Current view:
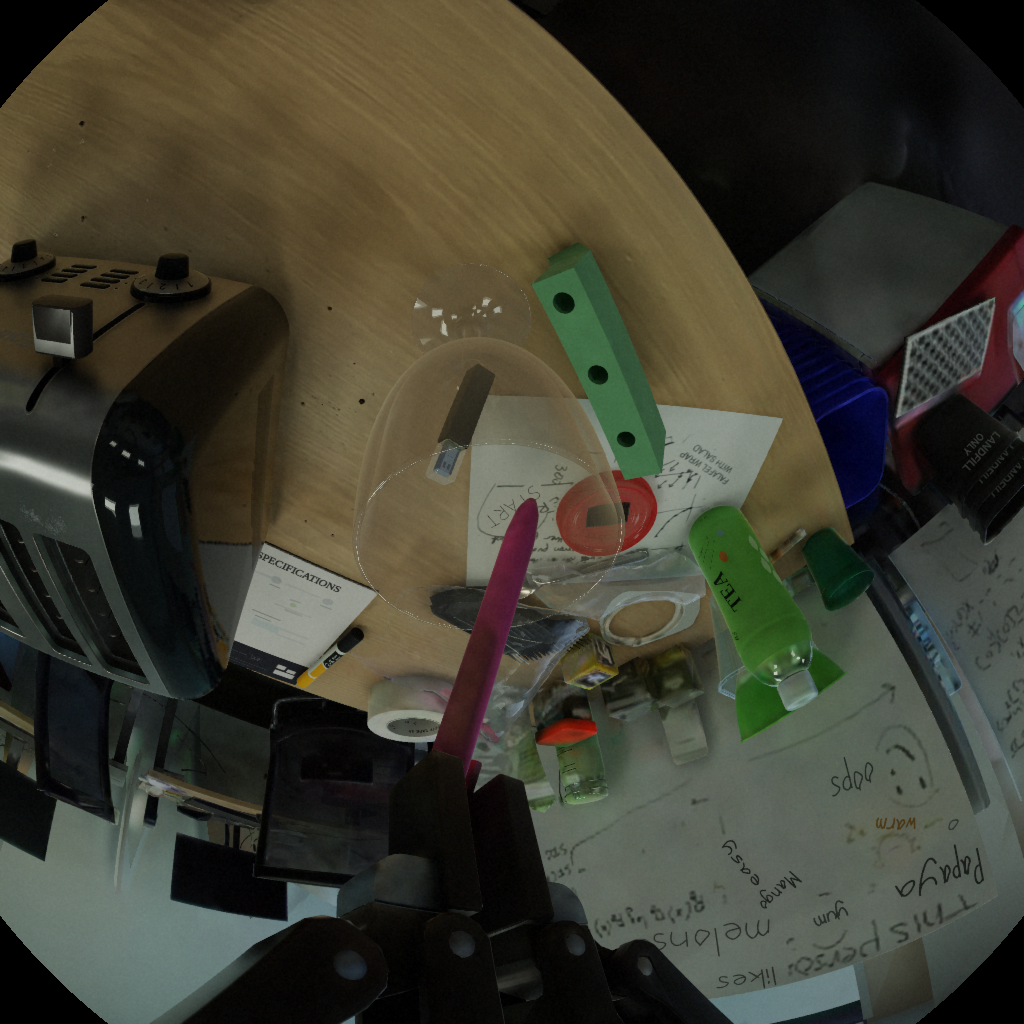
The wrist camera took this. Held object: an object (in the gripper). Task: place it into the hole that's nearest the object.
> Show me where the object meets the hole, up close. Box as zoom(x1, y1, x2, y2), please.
zoom(390, 290, 730, 630)
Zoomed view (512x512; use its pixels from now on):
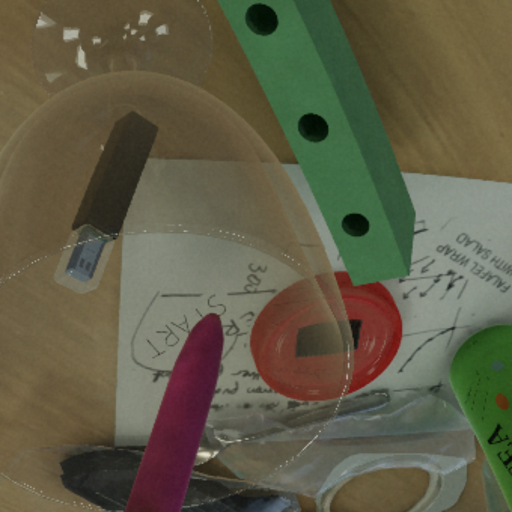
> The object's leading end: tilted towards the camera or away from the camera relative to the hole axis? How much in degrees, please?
towards, 2 deg
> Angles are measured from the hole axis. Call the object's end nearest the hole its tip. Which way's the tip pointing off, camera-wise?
Toward the camera.
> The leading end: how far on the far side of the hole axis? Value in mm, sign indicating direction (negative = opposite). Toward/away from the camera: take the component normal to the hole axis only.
-6.6
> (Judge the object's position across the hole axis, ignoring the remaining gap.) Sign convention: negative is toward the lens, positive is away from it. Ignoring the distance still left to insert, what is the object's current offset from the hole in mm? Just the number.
-6.6
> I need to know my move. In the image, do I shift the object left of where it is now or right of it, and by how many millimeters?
Right of it, 6.0 mm
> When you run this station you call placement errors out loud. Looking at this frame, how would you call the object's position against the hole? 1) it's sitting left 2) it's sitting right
1
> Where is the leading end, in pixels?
x=214, y=315
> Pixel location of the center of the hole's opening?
x=313, y=128
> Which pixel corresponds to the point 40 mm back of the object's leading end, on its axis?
x=168, y=463
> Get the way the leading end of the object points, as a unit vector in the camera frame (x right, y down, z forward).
[0.25, -0.73, 0.64]
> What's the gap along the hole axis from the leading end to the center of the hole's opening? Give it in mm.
112.0 mm
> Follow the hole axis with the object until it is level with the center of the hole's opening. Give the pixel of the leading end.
x=303, y=106
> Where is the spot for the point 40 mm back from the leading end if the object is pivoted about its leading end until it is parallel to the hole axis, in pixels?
x=153, y=454
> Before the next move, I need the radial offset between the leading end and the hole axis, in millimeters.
8.9 mm
